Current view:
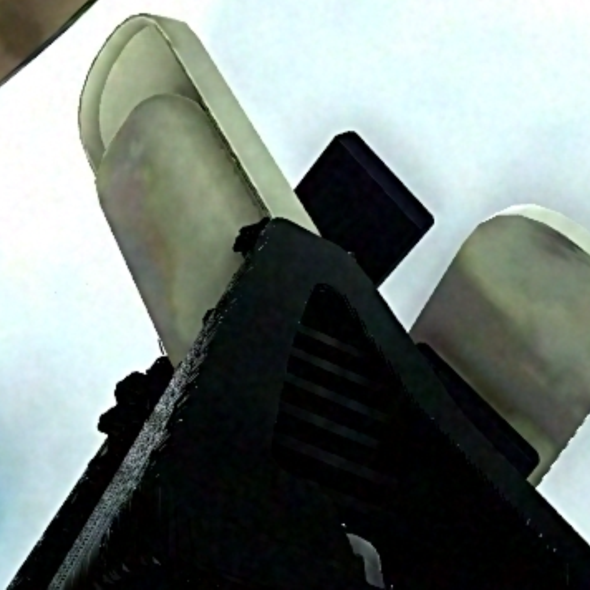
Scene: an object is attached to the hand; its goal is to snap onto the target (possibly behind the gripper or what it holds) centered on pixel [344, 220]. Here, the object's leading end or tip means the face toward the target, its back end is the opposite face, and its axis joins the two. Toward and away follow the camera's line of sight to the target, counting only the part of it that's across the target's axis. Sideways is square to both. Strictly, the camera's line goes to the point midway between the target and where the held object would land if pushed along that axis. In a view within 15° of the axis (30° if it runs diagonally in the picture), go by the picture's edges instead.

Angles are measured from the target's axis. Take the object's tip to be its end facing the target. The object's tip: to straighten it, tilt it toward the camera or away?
Away, by 4°.

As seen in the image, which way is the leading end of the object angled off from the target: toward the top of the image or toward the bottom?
bottom

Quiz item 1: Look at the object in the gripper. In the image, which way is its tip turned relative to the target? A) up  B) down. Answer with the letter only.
B

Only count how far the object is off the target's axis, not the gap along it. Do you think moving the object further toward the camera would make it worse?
Yes
